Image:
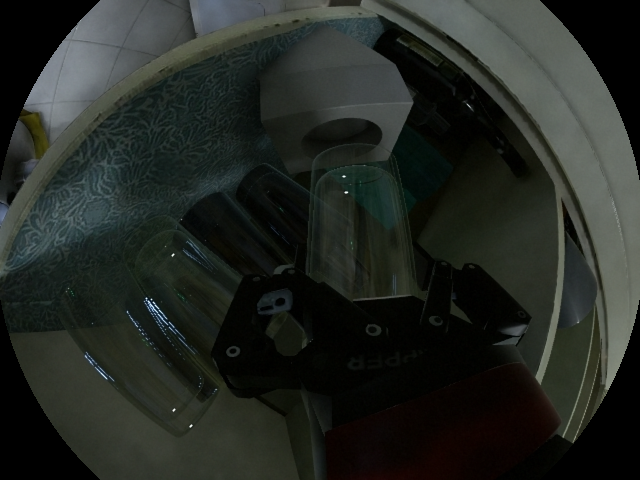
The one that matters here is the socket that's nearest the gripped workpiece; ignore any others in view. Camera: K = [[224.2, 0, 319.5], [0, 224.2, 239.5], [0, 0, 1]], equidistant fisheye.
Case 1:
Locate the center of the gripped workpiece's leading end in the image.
[353, 160]
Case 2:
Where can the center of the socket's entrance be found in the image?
[341, 142]
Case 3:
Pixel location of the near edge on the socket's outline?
[335, 119]
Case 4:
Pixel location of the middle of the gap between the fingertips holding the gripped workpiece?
[355, 248]
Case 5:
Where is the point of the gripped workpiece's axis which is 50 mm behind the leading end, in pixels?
[358, 225]
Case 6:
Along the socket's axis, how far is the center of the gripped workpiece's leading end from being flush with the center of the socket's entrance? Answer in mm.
21 mm
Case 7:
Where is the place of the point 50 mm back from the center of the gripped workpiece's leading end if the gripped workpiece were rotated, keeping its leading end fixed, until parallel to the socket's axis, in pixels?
[366, 224]
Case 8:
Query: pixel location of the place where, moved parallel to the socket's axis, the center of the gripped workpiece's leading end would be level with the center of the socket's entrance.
[348, 138]
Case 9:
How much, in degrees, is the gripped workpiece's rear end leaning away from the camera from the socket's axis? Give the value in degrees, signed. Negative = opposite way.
2
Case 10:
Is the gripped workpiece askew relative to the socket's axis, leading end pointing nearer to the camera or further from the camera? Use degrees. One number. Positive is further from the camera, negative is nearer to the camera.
-2
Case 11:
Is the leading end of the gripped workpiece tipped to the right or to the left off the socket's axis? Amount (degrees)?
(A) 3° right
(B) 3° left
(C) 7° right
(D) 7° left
C
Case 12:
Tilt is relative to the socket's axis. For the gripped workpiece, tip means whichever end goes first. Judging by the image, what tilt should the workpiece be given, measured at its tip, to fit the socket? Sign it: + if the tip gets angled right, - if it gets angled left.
-7°
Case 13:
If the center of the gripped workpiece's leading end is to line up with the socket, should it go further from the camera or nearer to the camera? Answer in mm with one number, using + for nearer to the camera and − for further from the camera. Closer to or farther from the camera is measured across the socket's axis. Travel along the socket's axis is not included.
-5
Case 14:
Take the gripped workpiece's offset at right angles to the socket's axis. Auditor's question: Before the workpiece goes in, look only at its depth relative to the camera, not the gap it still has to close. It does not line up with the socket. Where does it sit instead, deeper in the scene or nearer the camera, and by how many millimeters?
Nearer the camera, 5 mm
